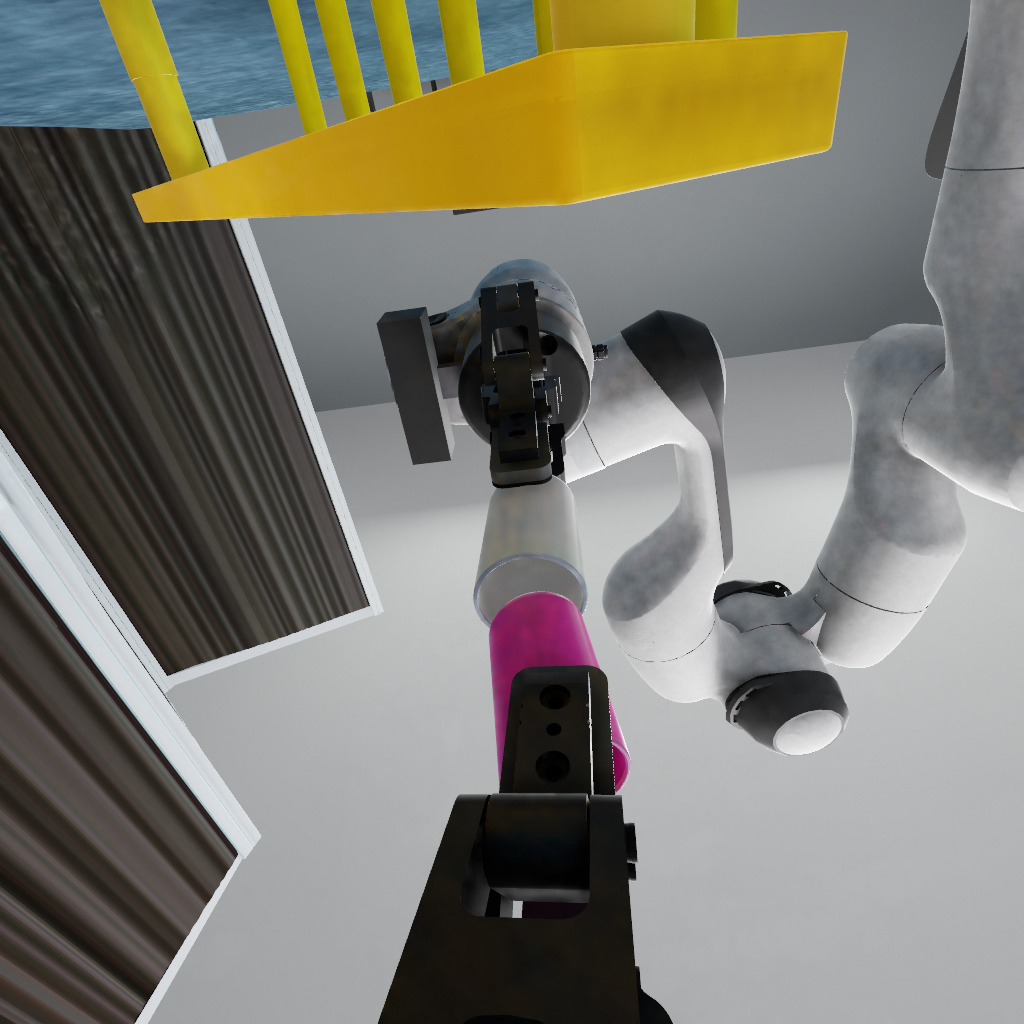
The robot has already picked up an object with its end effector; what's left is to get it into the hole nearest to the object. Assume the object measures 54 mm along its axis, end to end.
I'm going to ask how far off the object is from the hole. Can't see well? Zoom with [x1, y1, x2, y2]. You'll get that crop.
[420, 510, 620, 710]
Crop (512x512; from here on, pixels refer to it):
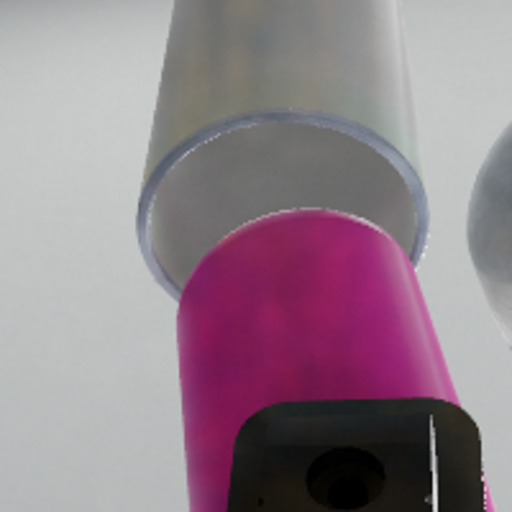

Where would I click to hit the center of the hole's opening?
[283, 231]

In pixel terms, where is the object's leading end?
[293, 289]

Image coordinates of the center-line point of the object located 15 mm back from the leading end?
[317, 377]

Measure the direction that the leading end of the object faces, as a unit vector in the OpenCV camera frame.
[-0.15, -0.51, 0.85]

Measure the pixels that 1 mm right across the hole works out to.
8.2

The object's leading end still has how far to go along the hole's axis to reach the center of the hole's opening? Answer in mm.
3 mm

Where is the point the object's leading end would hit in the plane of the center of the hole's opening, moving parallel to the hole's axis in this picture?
[292, 271]

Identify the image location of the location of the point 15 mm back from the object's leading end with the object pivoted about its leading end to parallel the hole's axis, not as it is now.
[296, 380]

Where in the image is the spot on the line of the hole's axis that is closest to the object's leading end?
[283, 248]

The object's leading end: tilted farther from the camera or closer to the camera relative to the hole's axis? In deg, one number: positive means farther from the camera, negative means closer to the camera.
1

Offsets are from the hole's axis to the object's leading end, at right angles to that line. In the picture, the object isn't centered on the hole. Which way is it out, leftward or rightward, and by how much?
Rightward, 1 mm

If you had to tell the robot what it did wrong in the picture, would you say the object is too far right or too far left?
I'd say it's too far right.

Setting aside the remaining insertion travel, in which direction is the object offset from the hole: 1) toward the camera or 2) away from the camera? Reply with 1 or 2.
2

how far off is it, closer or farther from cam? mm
farther, 7 mm

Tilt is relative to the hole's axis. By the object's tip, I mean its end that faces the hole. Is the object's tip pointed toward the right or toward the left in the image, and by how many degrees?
Toward the left, 9°

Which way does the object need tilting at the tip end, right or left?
Right
